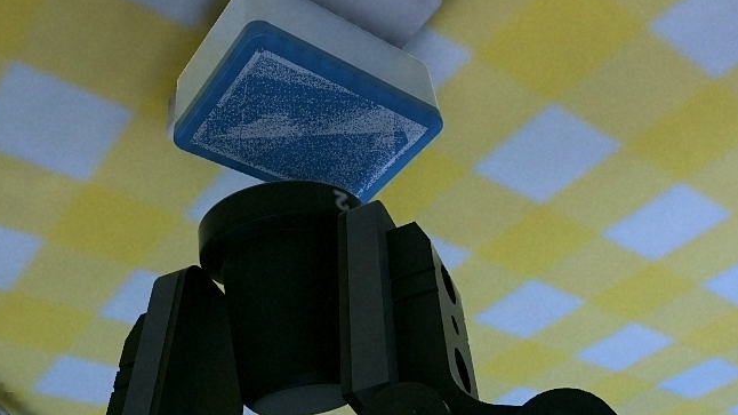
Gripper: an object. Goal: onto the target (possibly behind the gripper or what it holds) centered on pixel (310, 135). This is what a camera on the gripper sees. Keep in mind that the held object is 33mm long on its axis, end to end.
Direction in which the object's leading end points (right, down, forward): [-0.15, -0.85, 0.50]
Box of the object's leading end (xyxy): [197, 177, 367, 262]
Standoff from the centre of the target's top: 13.6 mm
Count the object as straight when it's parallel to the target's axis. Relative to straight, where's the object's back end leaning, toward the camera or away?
It's leaning away from the camera.
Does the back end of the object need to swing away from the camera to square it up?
No
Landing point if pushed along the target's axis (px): [280, 169]
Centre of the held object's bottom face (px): [283, 223]
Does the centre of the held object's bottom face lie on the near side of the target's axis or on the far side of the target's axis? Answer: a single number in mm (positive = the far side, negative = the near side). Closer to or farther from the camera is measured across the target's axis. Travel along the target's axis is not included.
8.7
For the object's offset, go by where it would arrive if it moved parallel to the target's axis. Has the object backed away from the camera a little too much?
Yes
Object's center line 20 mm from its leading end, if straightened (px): [289, 316]
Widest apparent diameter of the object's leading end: 171 px
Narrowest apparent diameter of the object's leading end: 84 px
